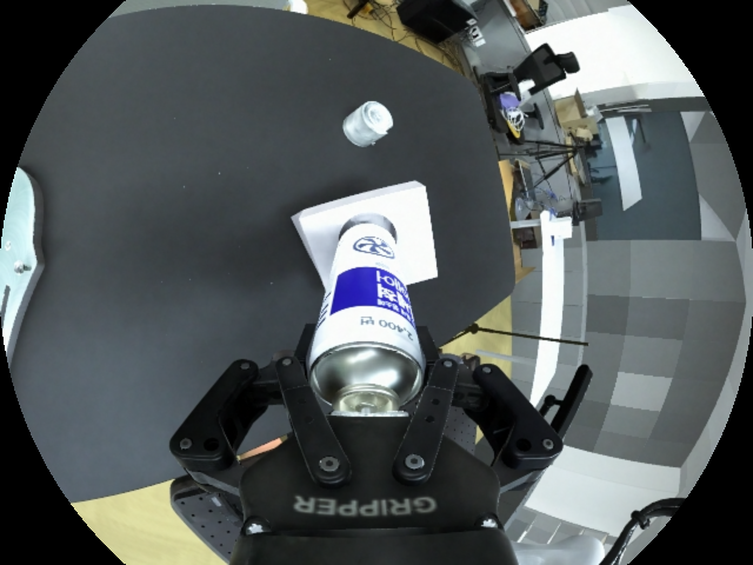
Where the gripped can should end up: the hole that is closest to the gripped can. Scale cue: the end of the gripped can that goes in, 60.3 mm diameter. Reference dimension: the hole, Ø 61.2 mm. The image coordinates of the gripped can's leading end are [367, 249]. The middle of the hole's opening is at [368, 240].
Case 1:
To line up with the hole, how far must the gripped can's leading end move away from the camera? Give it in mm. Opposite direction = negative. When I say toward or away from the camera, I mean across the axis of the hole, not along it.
-8
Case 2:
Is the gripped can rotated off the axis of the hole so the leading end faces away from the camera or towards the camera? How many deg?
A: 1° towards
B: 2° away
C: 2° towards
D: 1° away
B
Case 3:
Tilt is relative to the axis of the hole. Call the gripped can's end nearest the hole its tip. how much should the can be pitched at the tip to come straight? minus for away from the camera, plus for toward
+2°
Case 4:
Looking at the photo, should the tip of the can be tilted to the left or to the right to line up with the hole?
To the left.
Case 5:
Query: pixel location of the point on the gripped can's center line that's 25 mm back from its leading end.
[366, 260]
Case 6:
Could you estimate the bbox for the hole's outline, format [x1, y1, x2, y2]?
[338, 212, 397, 266]
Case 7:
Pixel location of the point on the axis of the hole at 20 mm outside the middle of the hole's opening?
[370, 248]
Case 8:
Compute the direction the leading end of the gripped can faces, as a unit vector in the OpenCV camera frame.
[-0.03, -0.51, 0.86]
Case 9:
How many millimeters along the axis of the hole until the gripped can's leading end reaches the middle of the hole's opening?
Unclear from this far: probably 0 to 19 mm. A closer look would help.
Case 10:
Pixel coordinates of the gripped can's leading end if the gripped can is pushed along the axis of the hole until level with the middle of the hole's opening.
[366, 248]
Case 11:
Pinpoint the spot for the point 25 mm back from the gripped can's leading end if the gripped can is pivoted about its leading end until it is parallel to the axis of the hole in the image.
[369, 260]
